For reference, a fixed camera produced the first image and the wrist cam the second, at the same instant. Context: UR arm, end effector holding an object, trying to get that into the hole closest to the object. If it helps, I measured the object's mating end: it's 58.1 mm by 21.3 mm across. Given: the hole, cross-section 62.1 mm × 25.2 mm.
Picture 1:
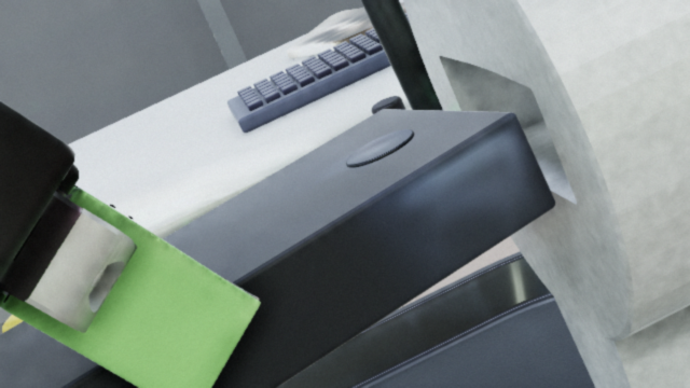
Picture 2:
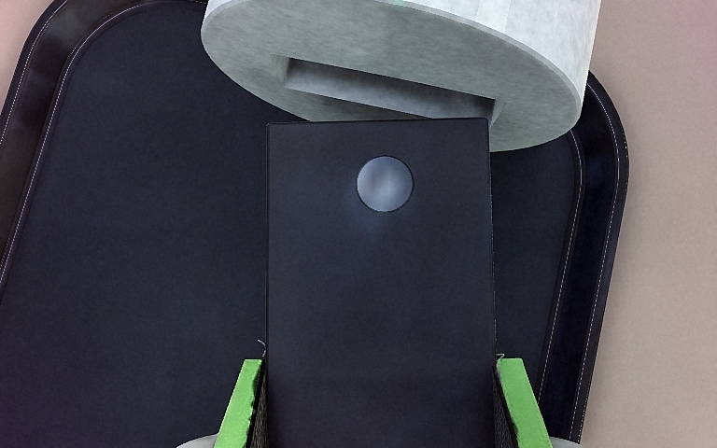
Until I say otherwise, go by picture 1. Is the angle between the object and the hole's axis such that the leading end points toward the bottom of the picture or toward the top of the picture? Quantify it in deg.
Up, 5.3 deg
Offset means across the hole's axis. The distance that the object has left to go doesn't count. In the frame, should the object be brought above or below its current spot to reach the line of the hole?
Above
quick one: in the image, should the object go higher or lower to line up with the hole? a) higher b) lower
a
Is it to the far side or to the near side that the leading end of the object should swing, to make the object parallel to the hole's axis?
Near side
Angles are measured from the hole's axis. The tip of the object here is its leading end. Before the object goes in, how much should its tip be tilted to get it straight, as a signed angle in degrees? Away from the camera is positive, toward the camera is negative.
-12.4°
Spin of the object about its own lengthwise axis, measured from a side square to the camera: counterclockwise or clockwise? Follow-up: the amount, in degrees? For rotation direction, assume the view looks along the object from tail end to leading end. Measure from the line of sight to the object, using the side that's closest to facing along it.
Clockwise, 16.7 deg
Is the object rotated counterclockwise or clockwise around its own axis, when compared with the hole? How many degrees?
Counterclockwise, 1.3 deg
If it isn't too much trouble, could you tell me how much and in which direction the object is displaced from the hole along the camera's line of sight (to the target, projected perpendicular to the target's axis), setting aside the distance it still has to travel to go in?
1 mm away from the camera
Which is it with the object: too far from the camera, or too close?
Too far from the camera, 1 mm.
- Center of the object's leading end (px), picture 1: (464,152)
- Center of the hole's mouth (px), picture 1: (500,121)
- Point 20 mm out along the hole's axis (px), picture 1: (415,163)
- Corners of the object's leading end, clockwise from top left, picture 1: (383,107), (516,109), (560,205), (421,186)
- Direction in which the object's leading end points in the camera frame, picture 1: [0.81, -0.49, 0.32]
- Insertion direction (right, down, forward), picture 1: [0.89, -0.43, 0.11]
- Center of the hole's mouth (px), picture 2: (386,93)
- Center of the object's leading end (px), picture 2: (377,128)
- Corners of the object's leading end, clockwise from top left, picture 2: (265,121), (489,115), (477,135), (279,140)
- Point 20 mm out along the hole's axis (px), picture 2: (370,163)
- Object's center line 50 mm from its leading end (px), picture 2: (380,311)
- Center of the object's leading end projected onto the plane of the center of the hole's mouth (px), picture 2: (384,96)
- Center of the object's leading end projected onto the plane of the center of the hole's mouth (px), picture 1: (504,132)
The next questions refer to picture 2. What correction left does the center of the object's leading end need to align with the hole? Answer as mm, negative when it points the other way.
0
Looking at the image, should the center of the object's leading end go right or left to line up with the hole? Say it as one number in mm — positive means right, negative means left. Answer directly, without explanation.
0
